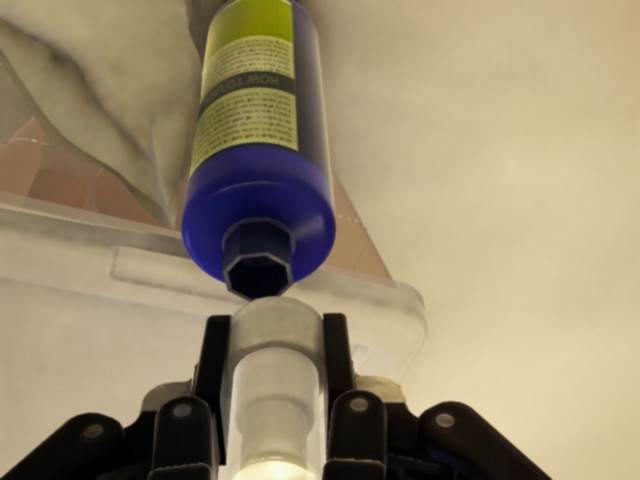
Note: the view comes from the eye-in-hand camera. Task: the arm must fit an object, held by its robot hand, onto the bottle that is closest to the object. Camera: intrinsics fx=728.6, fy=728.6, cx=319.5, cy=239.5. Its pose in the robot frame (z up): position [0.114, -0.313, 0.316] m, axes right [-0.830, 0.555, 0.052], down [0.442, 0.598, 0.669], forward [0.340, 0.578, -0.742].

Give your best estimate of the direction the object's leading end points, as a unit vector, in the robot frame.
[0.05, 0.11, -0.99]
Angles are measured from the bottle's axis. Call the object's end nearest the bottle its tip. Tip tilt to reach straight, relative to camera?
7° toward the camera.
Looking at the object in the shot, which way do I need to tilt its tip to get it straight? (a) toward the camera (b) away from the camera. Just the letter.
a
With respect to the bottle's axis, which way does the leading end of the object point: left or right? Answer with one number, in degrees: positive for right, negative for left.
1
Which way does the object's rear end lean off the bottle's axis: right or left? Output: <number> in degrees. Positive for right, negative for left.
-1
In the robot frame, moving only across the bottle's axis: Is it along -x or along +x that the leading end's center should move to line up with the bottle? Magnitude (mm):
5.7 mm +x
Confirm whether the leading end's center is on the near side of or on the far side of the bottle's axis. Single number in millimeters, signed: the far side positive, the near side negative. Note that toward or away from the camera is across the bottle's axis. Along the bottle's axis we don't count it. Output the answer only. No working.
-2.2
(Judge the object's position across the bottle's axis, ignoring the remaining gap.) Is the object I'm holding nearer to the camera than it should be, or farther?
It's nearer than it should be.
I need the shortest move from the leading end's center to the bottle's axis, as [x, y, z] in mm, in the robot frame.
[5.7, -1.5, 0.0]
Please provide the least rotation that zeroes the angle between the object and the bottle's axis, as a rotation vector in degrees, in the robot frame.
[-7, 3, 0]
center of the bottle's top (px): (258, 277)
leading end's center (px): (277, 334)
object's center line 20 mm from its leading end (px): (275, 386)
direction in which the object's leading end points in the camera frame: [-0.03, -0.57, 0.82]
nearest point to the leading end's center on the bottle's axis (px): (257, 339)
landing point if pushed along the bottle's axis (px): (276, 272)
